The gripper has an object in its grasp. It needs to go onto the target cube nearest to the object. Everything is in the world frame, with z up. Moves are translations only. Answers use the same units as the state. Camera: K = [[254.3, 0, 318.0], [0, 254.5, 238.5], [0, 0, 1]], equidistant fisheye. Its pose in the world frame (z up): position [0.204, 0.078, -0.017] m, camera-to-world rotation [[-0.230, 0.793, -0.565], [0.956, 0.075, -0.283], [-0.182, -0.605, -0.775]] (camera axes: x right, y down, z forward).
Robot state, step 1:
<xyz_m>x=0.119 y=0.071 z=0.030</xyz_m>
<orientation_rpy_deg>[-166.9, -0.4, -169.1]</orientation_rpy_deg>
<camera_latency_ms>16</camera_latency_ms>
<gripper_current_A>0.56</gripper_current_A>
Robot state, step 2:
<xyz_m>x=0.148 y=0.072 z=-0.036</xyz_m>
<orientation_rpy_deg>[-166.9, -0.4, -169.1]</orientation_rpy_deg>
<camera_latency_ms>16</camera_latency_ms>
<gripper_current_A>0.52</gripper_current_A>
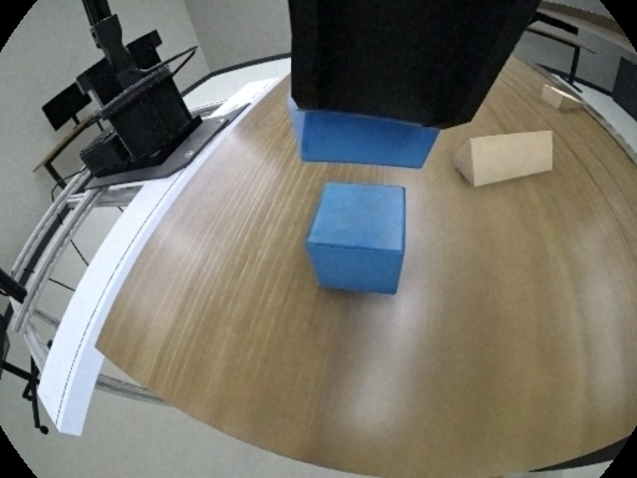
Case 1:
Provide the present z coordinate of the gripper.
-0.036

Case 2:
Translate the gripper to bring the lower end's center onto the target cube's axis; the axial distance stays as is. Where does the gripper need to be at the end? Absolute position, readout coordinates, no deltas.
x=0.146 y=0.072 z=-0.036

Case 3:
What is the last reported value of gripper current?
0.52 A

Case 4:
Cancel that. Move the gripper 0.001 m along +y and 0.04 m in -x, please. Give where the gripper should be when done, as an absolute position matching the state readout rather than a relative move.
x=0.108 y=0.073 z=-0.036

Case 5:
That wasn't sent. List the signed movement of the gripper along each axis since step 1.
x=0.029 y=0.001 z=-0.066
